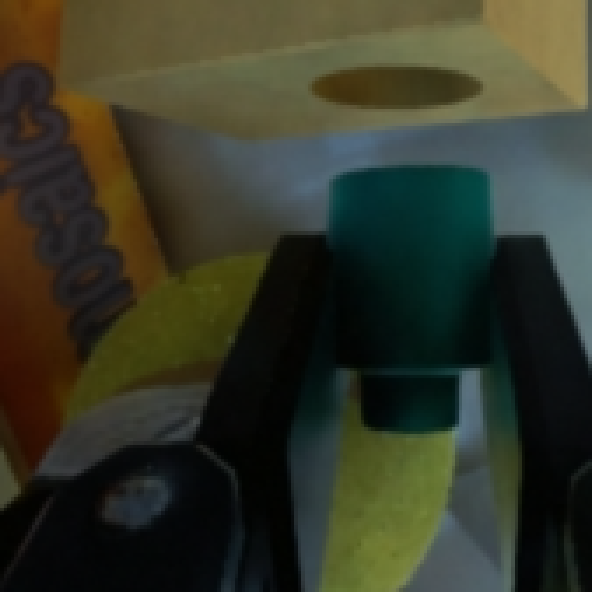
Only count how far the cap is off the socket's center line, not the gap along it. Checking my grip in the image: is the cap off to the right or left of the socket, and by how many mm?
Right, 1.8 mm
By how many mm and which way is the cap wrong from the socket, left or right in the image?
1.8 mm right
